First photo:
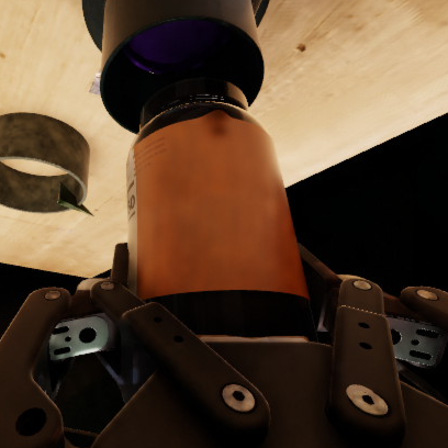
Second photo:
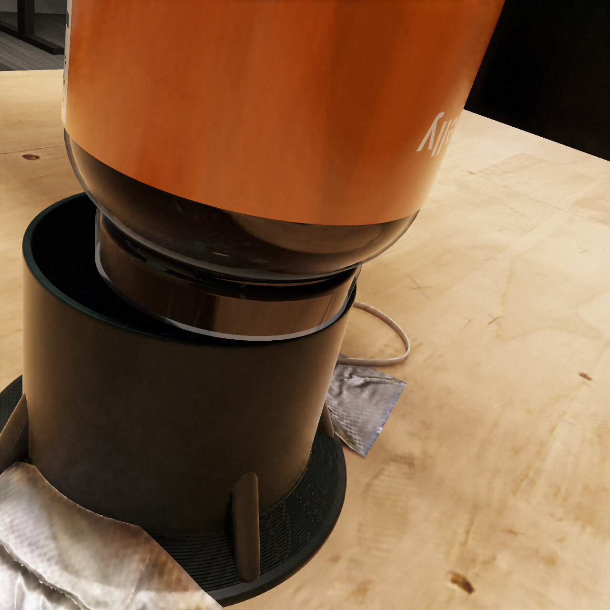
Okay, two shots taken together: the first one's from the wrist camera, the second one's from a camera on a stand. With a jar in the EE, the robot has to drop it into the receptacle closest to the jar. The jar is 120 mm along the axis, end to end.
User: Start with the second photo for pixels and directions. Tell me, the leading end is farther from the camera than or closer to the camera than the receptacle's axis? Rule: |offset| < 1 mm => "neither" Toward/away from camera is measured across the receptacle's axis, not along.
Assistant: Closer
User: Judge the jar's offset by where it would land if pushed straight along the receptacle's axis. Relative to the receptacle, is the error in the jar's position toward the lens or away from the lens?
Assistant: Toward the lens
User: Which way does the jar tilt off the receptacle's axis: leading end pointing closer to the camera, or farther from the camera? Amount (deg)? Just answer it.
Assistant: 0.1° farther
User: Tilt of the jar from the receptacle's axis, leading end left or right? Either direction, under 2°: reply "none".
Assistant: none
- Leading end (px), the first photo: [192, 118]
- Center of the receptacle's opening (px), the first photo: [179, 92]
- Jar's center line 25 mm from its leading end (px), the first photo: [196, 158]
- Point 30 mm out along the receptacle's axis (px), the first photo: [182, 140]
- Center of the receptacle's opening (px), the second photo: [199, 249]
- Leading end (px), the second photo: [226, 266]
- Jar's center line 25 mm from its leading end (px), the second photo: [248, 160]
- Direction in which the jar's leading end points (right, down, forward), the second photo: [-0.23, 0.84, 0.50]
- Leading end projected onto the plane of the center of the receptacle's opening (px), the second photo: [223, 284]
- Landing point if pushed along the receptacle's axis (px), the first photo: [191, 112]
